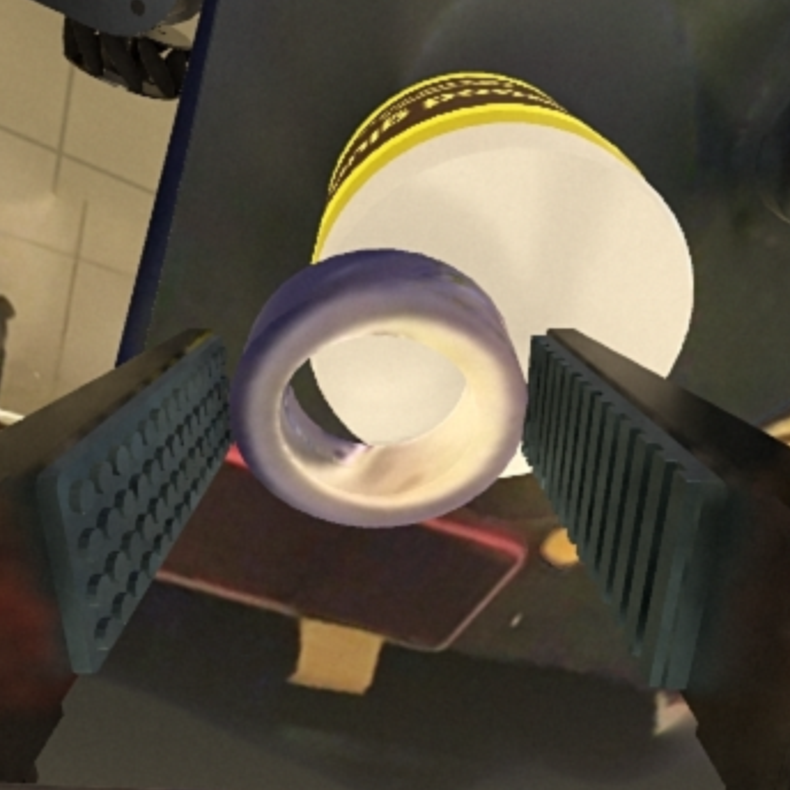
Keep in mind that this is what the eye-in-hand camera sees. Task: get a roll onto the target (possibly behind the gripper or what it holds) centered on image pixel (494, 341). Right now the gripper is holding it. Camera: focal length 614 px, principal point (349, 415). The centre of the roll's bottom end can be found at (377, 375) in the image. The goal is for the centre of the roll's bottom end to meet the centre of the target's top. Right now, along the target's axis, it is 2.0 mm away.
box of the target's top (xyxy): [308, 141, 694, 481]
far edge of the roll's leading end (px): (397, 474)
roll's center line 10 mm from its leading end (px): (377, 402)
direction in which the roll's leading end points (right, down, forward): [0.03, -0.58, 0.82]
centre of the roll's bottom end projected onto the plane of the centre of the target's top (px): (377, 370)
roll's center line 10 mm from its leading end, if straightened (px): (377, 403)

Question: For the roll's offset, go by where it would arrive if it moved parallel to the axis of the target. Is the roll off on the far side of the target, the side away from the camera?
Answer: Yes

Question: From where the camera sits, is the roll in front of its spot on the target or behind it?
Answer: behind

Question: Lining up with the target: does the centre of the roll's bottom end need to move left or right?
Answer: right

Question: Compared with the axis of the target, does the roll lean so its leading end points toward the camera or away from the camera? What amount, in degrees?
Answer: 0°
